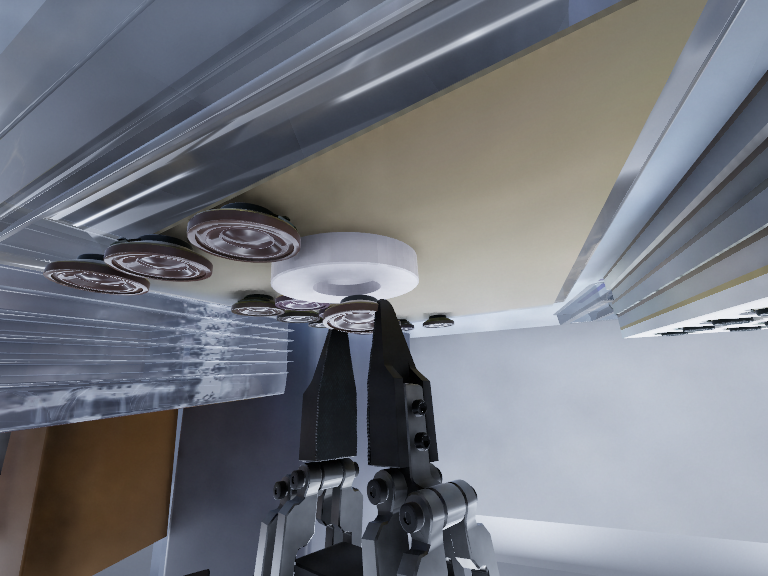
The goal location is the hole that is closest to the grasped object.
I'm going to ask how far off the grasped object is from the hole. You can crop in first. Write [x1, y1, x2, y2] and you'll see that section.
[260, 220, 420, 380]
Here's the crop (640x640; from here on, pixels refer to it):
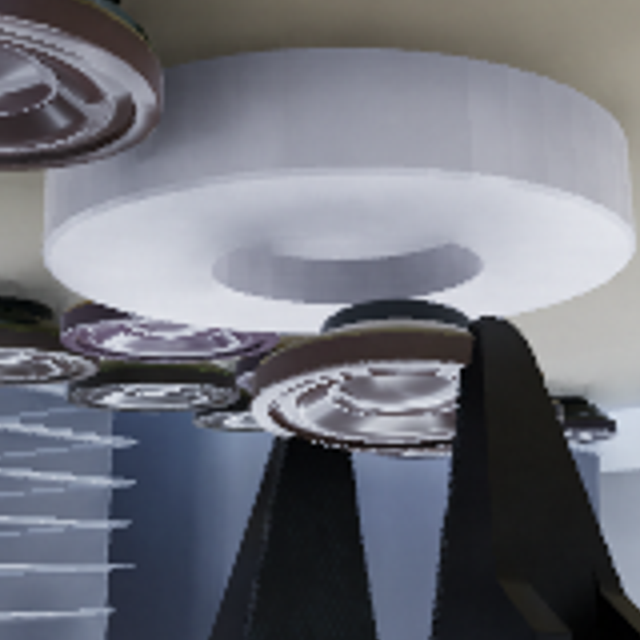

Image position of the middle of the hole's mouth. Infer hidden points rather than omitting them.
(348, 271)

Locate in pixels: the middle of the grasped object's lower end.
(398, 326)

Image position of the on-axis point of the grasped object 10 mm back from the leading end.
(399, 408)

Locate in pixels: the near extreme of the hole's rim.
(344, 231)

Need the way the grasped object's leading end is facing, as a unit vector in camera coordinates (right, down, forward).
[-0.04, -0.91, 0.42]

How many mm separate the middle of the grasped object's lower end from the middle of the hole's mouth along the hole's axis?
8 mm

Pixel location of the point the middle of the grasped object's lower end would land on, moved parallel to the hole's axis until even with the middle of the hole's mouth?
(396, 257)

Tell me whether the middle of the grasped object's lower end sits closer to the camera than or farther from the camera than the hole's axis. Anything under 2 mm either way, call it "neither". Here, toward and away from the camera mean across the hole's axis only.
Closer

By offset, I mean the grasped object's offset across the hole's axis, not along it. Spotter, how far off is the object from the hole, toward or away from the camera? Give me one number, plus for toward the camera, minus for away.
+6 mm

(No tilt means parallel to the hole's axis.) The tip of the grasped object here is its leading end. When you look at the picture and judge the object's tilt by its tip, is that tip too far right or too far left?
The tip is too far right.

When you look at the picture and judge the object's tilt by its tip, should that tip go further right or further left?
The tip should go further left.

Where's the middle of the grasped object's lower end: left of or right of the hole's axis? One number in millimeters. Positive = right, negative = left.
6

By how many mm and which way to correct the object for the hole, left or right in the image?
6 mm left

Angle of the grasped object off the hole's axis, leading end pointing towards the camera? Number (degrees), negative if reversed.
-9.4

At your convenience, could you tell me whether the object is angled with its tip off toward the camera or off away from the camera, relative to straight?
Away
